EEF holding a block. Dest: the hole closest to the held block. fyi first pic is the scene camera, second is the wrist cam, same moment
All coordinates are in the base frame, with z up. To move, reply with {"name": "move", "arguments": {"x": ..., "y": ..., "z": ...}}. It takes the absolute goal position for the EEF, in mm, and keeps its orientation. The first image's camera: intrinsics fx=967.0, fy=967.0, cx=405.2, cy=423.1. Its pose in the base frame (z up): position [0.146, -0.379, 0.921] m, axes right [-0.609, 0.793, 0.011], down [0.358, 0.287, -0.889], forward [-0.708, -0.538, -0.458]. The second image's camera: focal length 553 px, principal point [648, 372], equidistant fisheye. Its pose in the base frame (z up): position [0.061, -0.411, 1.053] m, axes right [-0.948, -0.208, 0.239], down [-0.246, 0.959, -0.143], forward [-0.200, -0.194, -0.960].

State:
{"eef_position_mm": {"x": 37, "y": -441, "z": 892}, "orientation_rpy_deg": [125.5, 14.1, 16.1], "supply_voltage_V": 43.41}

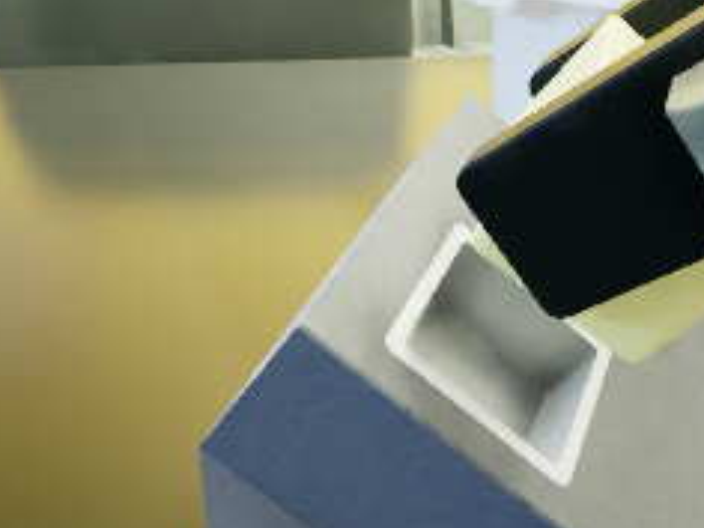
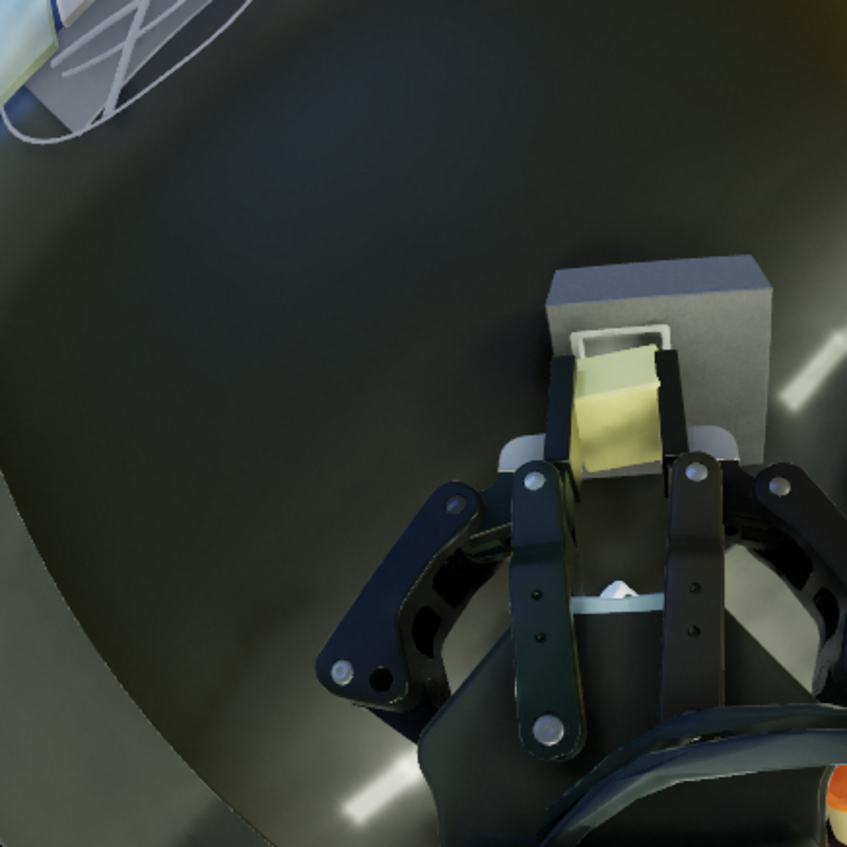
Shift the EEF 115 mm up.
{"name": "move", "arguments": {"x": 37, "y": -441, "z": 1007}}
